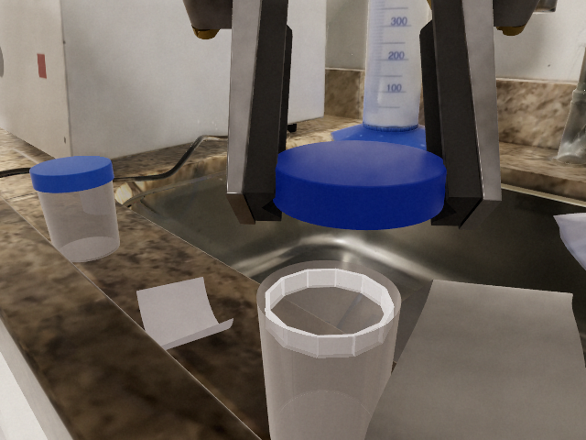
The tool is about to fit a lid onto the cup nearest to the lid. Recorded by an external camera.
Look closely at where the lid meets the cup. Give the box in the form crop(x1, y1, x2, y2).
crop(200, 120, 520, 440)
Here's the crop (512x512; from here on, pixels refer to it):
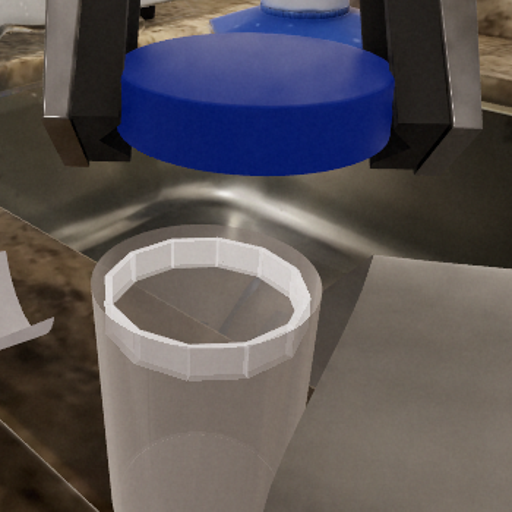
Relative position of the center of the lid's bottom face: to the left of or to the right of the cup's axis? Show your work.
Leading end at (250, 121), cup at (205, 286)
Gap along the axis ≈ 34.4 mm
Pushed straight on, it lands at (242, 293)
Its miss has a component of 38.1 px right
Scale that way ≈ 5.28 px/mm
Offset = 38.1 / 5.28 = 7.2 mm
So: Right
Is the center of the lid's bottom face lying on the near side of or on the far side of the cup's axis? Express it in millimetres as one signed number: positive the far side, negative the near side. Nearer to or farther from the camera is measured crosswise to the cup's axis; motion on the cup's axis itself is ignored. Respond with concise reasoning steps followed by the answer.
Leading end at (250, 121), cup at (205, 286)
Gap along the axis ≈ 34.4 mm
Pushed straight on, it lands at (242, 293)
Its miss has a component of 5.8 px to the near side
Scale that way ≈ 2.86 px/mm
Offset = 5.8 / 2.86 = 2.0 mm
So: -2.0
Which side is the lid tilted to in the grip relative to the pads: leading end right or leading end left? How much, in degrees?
0°
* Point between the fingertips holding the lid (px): (252, 153)
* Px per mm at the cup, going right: 5.2
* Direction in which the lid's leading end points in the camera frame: [0.01, 0.92, 0.39]
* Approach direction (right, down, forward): [0.01, 0.92, 0.38]
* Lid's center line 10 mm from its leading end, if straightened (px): (252, 64)
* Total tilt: 0°
